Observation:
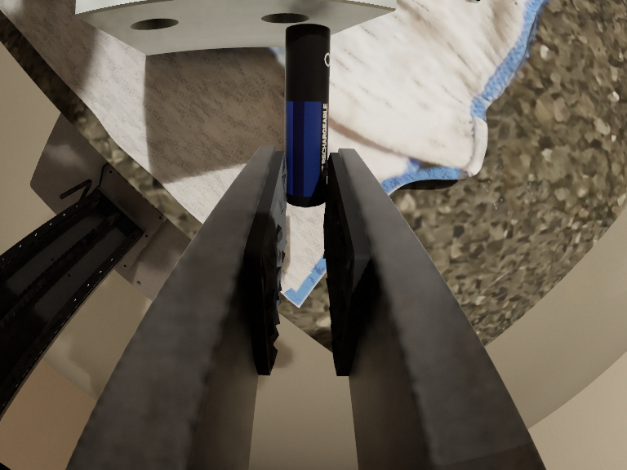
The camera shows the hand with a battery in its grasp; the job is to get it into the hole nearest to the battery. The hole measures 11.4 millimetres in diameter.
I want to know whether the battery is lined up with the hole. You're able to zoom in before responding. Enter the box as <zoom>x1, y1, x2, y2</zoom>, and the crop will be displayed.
<zoom>200, 0, 400, 200</zoom>
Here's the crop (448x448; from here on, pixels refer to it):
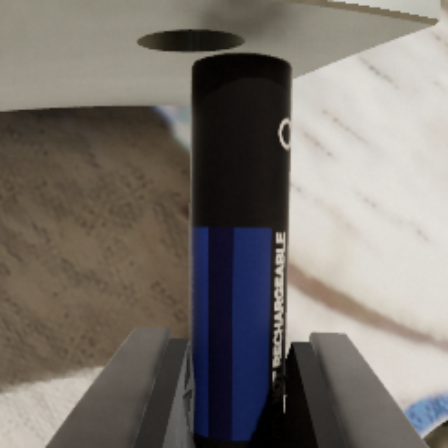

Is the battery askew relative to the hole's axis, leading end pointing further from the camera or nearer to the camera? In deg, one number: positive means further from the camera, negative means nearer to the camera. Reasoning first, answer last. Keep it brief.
If it were straight, the battery would be seen about 78° from end-on
It's seen about 78° from end-on
Its back end leans 78 - 78 = 0°
Final answer: 0

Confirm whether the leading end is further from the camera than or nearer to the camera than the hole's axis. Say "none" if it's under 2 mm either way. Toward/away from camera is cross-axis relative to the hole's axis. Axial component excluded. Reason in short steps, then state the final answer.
Leading end at x=242, y=59, hole at x=190, y=41
Gap along the axis ≈ 2.7 mm
Pushed straight in, it lands at x=242, y=35
Its miss has a component of 6.2 px nearer to the camera
Scale that way ≈ 2.05 px/mm
Offset = 6.2 / 2.05 = 3.0 mm
Final answer: Nearer

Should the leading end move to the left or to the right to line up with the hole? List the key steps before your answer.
Leading end at x=242, y=59, hole at x=190, y=41
Gap along the axis ≈ 2.7 mm
Pushed straight in, it lands at x=242, y=35
Its miss has a component of 51.7 px to the right
Scale that way ≈ 9.65 px/mm
Offset = 51.7 / 9.65 = 5.4 mm
Final answer: Left

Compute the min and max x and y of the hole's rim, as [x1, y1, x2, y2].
[136, 29, 244, 52]

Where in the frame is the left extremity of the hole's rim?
x=136, y=43

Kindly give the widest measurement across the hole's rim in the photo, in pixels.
108 px

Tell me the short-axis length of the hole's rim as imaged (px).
23 px

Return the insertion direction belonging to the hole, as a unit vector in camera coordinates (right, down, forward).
[0.01, -0.90, -0.43]

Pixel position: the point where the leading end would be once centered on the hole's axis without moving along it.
x=190, y=65
